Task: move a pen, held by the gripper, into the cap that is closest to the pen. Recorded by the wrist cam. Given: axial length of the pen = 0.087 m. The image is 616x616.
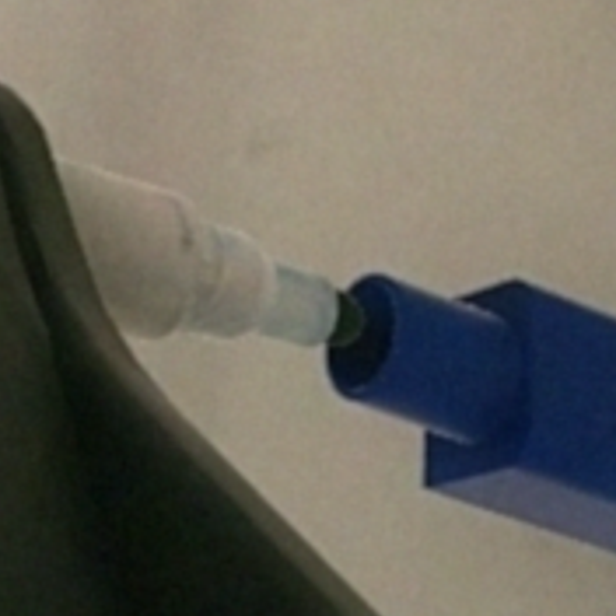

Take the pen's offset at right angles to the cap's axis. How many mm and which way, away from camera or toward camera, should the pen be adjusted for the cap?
8 mm away from the camera.
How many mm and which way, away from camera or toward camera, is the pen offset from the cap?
8 mm toward the camera.
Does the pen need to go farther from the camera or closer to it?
Farther from the camera, by 8 mm.
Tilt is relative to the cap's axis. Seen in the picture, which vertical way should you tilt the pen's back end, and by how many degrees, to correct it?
Up, 3°
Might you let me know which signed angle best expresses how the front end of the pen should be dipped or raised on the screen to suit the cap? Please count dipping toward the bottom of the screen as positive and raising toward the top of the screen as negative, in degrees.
+3°
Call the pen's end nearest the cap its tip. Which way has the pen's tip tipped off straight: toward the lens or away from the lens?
Away from the lens, by 4°.
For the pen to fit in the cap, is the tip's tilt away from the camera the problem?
Yes
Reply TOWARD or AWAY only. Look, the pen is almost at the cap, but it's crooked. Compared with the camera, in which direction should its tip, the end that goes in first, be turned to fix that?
TOWARD
